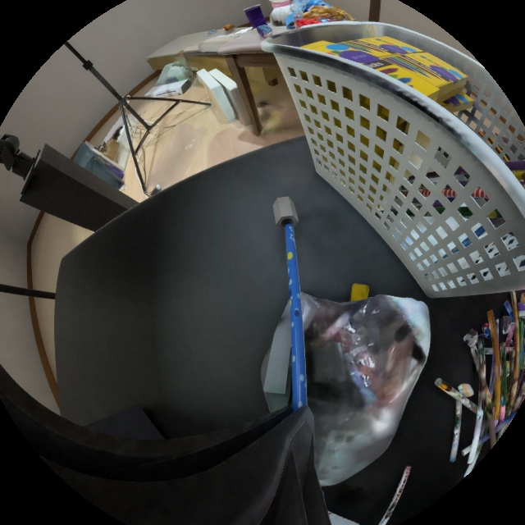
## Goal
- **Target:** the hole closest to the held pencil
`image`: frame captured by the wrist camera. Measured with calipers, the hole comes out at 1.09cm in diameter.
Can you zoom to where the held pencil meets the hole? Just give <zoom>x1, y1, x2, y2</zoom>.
<zoom>250, 180, 350, 280</zoom>
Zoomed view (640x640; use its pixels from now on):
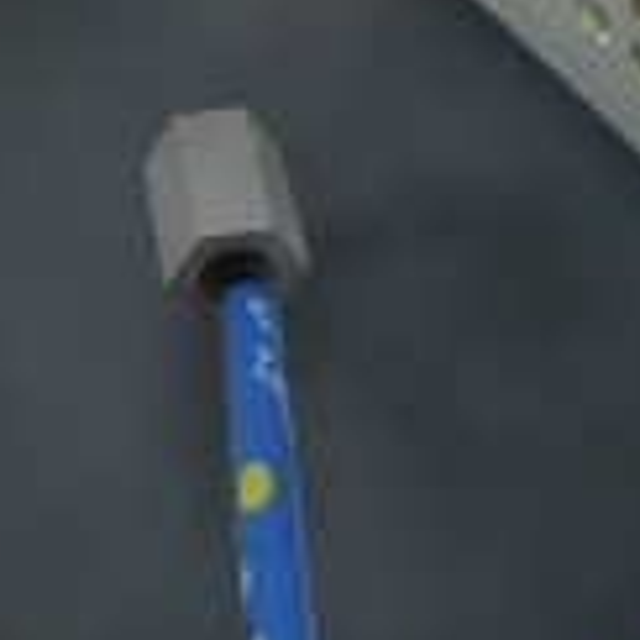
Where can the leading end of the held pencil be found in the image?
(248, 303)
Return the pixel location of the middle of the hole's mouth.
(237, 277)
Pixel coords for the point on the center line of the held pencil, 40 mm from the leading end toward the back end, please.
(270, 533)
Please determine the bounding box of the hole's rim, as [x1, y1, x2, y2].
[197, 248, 278, 306]
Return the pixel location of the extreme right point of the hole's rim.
(278, 269)
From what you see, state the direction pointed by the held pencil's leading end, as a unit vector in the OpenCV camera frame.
[0.03, -0.75, 0.66]
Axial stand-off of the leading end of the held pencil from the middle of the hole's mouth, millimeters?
3 mm
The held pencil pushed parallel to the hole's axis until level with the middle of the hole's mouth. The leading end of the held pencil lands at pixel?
(245, 289)
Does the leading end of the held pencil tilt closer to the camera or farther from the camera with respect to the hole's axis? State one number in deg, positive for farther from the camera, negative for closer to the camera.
9
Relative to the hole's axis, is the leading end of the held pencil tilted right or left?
right
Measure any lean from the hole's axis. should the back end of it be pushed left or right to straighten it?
right
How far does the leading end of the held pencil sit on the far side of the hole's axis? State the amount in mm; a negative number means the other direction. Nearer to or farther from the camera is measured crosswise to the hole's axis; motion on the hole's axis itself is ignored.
2
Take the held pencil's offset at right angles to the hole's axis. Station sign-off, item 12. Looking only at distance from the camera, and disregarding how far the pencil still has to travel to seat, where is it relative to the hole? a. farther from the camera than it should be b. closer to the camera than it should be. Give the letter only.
a
